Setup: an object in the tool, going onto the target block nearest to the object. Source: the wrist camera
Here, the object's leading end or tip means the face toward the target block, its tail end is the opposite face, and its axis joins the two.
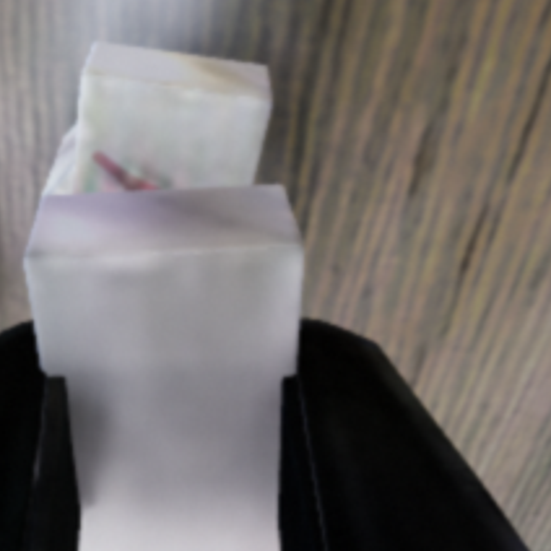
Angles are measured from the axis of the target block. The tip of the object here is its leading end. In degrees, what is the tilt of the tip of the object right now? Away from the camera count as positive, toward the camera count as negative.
+5°
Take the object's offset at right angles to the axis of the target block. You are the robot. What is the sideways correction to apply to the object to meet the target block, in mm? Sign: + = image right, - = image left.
-4.6 mm
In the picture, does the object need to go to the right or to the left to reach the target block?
It needs to go to the left.
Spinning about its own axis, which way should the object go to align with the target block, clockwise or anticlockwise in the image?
It should go clockwise.
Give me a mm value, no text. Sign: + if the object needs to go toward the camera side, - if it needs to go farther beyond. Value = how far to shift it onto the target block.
1.1
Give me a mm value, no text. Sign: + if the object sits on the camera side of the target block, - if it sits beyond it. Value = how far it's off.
-1.1
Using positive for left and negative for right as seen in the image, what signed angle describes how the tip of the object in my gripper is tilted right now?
4°
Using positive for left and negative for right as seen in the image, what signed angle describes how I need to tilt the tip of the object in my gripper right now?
-4°
